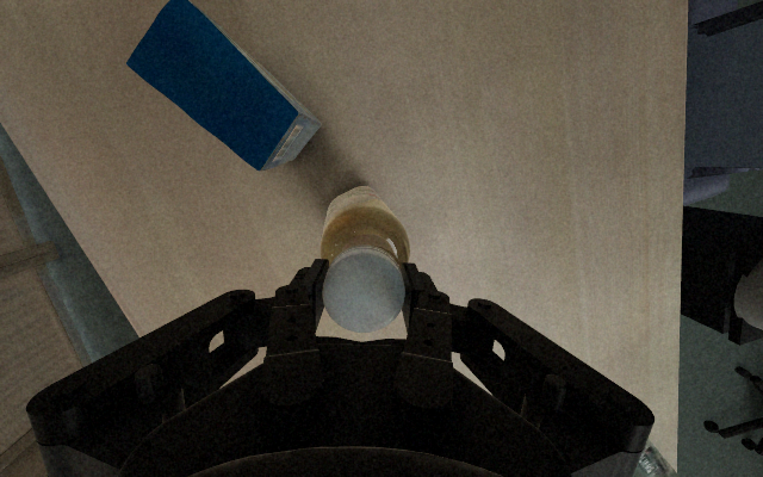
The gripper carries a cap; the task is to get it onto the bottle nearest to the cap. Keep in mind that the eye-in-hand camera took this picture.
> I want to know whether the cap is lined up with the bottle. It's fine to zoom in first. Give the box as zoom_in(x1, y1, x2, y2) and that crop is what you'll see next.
zoom_in(280, 190, 430, 340)
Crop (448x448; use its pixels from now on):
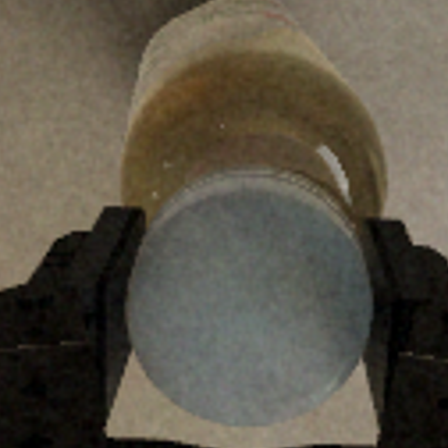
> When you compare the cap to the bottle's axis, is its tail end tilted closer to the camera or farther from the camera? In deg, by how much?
7.3° closer
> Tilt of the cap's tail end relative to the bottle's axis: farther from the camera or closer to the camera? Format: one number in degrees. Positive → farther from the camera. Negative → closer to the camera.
-7.3
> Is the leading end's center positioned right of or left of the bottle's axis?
left
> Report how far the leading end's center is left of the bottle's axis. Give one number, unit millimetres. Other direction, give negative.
4.0
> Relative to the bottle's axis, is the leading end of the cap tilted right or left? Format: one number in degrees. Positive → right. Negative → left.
2.7
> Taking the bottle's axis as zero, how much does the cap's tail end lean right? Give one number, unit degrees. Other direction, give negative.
-2.7
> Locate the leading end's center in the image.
(251, 276)
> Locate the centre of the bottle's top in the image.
(270, 257)
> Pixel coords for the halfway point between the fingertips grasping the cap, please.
(251, 274)
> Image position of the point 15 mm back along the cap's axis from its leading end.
(250, 304)
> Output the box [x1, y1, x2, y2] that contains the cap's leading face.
[136, 164, 363, 383]
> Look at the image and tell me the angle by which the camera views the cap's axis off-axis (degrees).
17.6
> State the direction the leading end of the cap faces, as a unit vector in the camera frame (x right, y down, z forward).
[-0.05, -0.16, 0.99]
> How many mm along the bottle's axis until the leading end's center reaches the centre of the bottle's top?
4.9 mm
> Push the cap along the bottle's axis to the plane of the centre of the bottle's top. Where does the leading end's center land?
(249, 265)
